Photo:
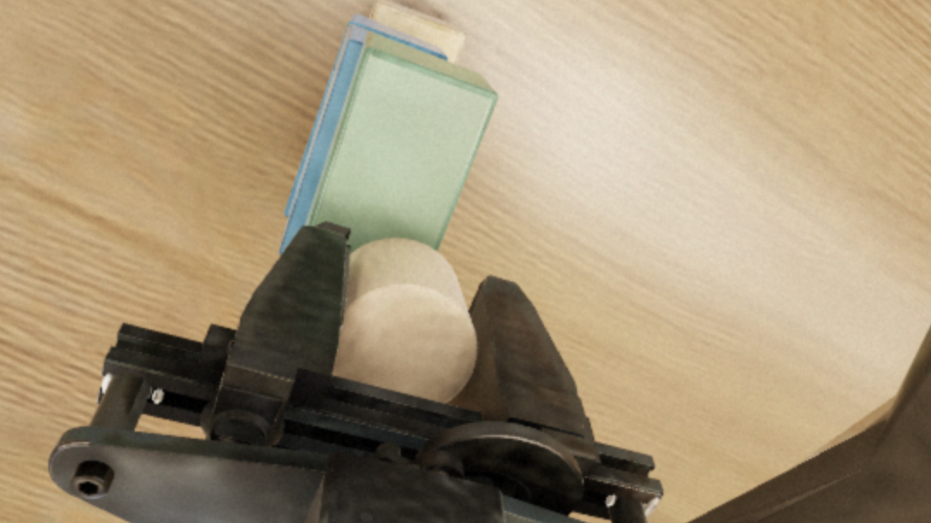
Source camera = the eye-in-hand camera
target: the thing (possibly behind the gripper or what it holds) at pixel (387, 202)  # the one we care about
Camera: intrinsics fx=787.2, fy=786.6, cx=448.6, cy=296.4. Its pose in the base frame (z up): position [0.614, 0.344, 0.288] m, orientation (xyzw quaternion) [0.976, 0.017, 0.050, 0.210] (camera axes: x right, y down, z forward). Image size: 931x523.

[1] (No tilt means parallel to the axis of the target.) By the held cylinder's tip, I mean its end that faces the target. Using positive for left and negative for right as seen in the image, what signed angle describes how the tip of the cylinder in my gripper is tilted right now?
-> 2°

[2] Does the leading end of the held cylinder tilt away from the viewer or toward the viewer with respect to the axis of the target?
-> Away

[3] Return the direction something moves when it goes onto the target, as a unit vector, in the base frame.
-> [0.00, 0.00, -1.00]

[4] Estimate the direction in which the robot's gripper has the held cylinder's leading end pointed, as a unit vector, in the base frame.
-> [-0.02, -0.06, -1.00]

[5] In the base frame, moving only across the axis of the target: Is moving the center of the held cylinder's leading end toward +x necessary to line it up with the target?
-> No

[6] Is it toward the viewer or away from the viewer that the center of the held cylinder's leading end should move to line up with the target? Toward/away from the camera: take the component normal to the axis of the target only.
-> Toward

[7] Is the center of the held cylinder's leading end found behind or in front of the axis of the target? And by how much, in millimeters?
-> 23 mm behind

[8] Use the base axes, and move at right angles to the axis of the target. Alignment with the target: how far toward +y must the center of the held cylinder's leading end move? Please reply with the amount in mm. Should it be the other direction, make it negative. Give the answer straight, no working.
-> +23
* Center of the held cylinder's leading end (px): (395, 298)
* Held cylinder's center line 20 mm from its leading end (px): (400, 332)
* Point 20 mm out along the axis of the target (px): (389, 232)
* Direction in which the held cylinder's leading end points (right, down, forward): [-0.12, -0.36, 0.93]
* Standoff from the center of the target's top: 2 mm
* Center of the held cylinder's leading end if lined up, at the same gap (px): (387, 204)
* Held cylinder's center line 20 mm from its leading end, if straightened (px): (398, 337)
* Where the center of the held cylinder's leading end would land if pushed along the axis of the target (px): (395, 295)
